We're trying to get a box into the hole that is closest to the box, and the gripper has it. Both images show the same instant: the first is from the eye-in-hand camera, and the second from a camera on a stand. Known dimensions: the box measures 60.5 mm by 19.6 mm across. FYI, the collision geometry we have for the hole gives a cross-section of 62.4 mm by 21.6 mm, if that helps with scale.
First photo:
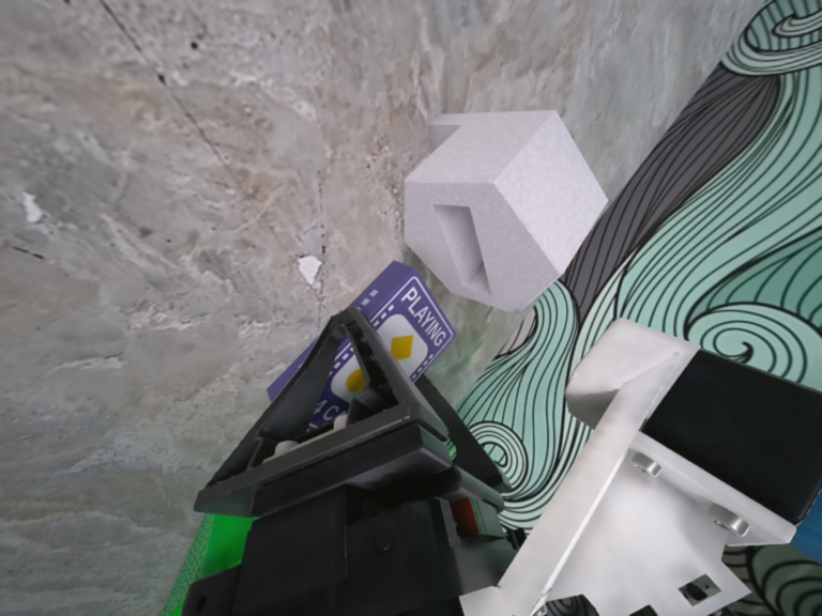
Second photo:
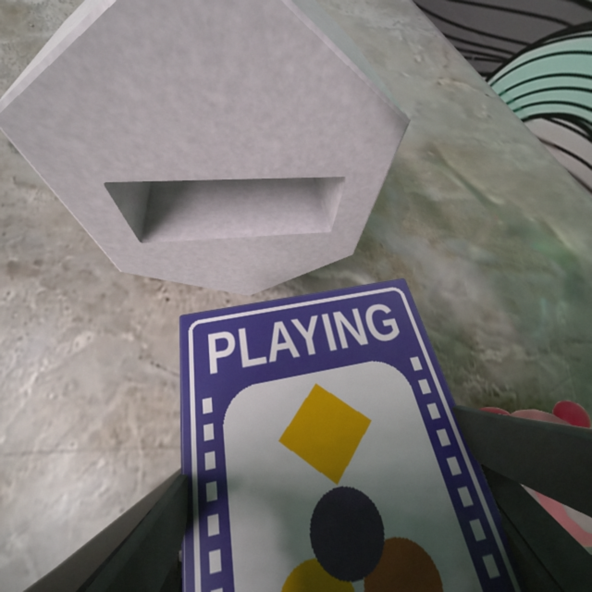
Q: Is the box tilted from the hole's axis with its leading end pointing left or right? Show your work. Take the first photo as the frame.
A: Leading end at (428, 299)
50 mm back along its center line: (369, 364)
If it were straight, that would be at (373, 367)
The difference has a component of 5.0 px left
At about 1.84 px/mm, that's 5.0 / 1.84 = 2.7 mm
Its back end leans asin(2.7 / 50) = 3° that way, so its leading end points right
Final answer: Right
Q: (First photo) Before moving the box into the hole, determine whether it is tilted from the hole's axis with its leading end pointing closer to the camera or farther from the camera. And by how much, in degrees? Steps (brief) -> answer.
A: If it were straight, the box would be seen about 68° from end-on
It's seen about 74° from end-on
Its back end leans 74 - 68 = 6° farther from the camera, so its leading end points closer to the camera
Final answer: Closer, 6°
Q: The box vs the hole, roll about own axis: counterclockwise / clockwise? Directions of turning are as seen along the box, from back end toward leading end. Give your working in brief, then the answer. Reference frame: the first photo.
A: Across its leading end, its midline runs from (404, 263) to (446, 328)
Matched to the hole, that would run from (407, 264) to (443, 326)
So it's rolled about 5° counterclockwise
Final answer: Counterclockwise
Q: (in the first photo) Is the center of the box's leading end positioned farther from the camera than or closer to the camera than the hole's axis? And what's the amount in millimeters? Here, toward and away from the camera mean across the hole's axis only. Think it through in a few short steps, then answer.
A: The first photo: leading end at (428, 299), hole at (465, 254)
The second photo: leading end at (295, 308), hole at (237, 211)
Let g be the gap along the axis, d the offset away from the first photo's camera, and s the offset to the right in the first photo
s ≈ -0.4 mm
In the first photo it looks 33.4 mm out along the axis: 0.83 g + 0.56 d = 33.4
In the second photo it looks 14.8 mm across the axis (right is positive): 0.79 d + 0.61 s = 14.8
Solving: g = 27.4 mm, d = 19.0 mm
Final answer: Farther, 19.0 mm
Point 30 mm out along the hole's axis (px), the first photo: (434, 293)
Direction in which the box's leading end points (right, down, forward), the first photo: [0.66, -0.72, 0.22]
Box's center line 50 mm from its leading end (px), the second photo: (338, 517)
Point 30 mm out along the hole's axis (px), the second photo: (244, 298)
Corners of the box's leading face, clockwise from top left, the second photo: (178, 314), (405, 276), (381, 303), (202, 335)
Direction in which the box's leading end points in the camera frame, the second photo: [-0.19, -0.90, 0.39]
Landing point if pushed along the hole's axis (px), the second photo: (283, 238)
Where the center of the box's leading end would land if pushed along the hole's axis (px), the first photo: (453, 267)
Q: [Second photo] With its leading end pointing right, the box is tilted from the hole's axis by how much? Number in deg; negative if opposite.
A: -2
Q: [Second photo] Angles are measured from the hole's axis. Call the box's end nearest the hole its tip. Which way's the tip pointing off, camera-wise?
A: Toward the camera.
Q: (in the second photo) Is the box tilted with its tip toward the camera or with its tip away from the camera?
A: It's tilted 6° with its tip toward the camera.
